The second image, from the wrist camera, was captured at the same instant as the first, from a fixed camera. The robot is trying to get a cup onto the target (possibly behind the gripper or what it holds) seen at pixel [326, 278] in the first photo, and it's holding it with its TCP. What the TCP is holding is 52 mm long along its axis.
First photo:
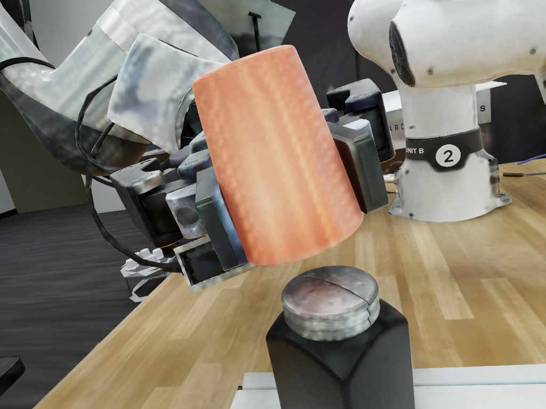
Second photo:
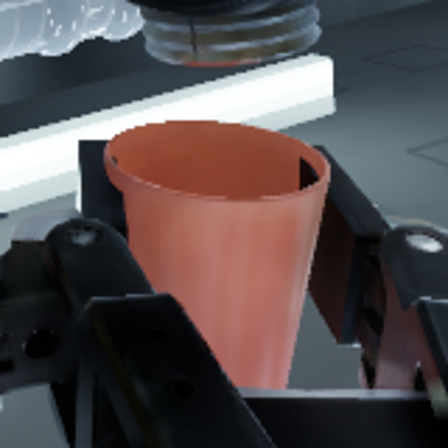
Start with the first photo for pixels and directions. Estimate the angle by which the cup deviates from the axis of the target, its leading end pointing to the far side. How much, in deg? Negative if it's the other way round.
+2
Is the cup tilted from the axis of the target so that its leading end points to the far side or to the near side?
Far side
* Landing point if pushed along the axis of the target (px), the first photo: [308, 280]
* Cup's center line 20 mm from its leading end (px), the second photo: [209, 251]
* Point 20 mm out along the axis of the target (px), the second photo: [243, 160]
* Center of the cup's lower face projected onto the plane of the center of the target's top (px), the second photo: [205, 63]
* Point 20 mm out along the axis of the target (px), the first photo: [316, 220]
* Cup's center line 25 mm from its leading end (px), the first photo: [273, 156]
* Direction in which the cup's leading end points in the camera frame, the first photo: [0.32, 0.91, 0.27]
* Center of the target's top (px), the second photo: [233, 57]
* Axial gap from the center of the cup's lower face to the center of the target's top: 16.9 mm
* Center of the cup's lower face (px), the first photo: [299, 231]
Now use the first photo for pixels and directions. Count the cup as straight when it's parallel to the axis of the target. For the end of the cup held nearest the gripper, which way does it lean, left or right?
left
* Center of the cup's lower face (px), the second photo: [214, 152]
